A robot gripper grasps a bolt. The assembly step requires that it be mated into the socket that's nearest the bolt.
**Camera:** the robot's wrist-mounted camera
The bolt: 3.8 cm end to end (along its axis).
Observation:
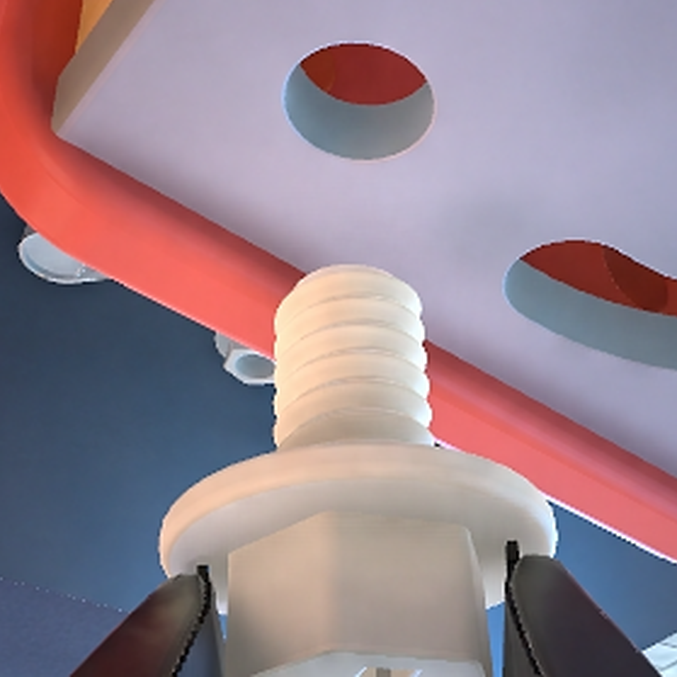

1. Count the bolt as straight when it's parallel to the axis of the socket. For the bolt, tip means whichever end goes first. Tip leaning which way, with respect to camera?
Toward the camera.

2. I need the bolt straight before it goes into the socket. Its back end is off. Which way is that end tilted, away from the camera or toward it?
Away from the camera.

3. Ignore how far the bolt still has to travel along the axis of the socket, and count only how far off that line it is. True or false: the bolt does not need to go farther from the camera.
True

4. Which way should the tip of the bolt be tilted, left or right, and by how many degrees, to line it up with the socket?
Right, 7 degrees

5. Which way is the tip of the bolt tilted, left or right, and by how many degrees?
Left, 7 degrees

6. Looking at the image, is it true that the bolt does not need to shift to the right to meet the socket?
Yes

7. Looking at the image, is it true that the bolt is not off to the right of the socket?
No
